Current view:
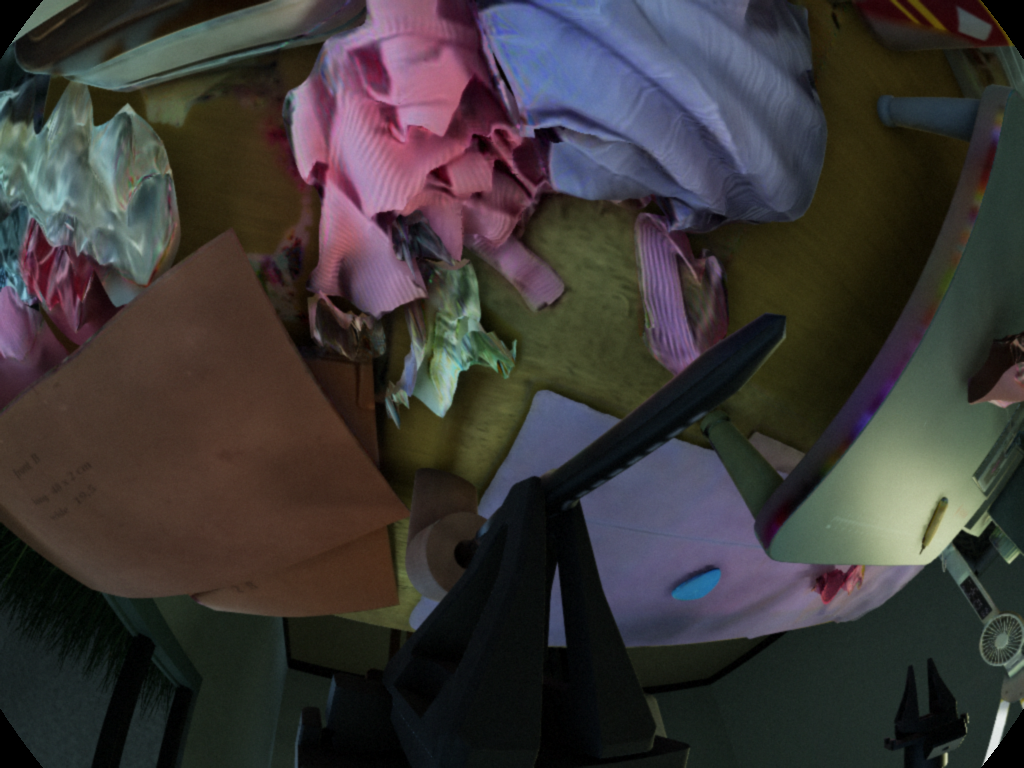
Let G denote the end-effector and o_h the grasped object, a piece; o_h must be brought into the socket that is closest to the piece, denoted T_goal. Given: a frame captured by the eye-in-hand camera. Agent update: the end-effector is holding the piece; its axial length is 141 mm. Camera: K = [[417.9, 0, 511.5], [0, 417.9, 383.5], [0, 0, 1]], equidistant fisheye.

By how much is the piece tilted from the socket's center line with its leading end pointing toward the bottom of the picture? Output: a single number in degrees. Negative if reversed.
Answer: 5

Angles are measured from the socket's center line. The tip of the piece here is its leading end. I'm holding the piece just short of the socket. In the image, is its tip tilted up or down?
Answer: Down

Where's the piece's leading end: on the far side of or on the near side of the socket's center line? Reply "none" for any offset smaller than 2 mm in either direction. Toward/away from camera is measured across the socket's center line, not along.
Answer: Far side
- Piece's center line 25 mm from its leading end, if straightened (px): (503, 533)
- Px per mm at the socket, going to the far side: 2.2
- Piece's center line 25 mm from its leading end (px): (501, 528)
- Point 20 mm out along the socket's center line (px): (491, 546)
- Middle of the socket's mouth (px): (469, 554)

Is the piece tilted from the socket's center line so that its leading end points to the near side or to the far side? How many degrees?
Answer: 0°

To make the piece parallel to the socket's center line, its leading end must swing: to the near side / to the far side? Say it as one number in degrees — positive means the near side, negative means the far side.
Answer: 0
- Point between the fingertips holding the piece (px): (545, 485)
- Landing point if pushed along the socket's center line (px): (471, 546)
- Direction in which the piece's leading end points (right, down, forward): [-0.46, 0.55, 0.69]
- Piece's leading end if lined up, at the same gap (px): (471, 554)
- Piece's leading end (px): (474, 545)
